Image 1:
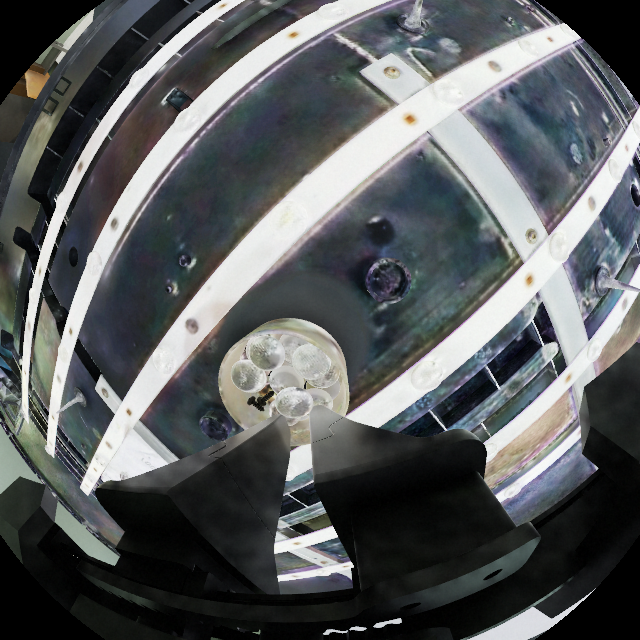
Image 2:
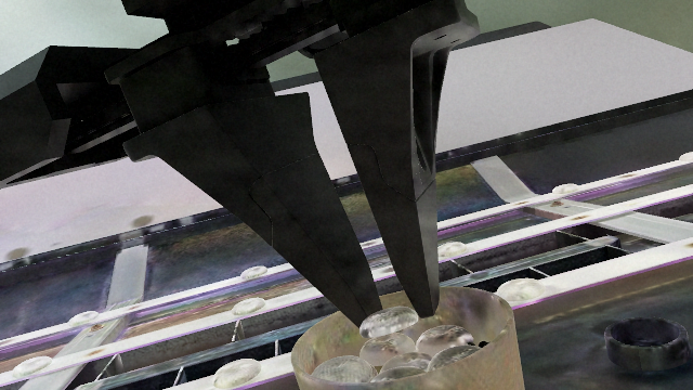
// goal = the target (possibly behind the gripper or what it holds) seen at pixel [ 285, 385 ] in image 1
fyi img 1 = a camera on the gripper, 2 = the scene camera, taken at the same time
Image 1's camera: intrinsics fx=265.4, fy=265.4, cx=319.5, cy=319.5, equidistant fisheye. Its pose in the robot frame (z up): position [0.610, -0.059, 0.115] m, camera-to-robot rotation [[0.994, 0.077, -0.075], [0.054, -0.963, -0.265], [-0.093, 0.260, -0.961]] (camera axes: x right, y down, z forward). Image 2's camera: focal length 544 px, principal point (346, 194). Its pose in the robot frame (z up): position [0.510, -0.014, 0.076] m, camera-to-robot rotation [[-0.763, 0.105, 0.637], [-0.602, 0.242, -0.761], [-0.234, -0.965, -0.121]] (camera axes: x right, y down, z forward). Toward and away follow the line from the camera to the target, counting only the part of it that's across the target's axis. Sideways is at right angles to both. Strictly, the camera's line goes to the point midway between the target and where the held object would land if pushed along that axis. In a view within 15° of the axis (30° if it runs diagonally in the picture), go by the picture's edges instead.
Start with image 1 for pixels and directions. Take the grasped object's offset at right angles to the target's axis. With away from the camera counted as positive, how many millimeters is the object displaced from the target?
1.4 mm
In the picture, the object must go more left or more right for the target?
More left
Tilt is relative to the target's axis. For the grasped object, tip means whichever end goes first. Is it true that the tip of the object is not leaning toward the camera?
No
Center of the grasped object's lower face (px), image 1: (294, 401)
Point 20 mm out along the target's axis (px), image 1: (273, 411)
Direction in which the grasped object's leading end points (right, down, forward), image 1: [-0.07, -0.37, 0.93]
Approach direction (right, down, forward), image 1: [0.09, -0.26, 0.96]
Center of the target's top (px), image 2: (406, 359)
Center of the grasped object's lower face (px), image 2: (390, 327)
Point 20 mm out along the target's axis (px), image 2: (388, 283)
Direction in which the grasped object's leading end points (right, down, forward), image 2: [0.29, 0.95, -0.07]
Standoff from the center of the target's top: 6.9 mm
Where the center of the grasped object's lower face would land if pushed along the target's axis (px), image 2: (396, 352)
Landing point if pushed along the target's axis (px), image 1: (296, 393)
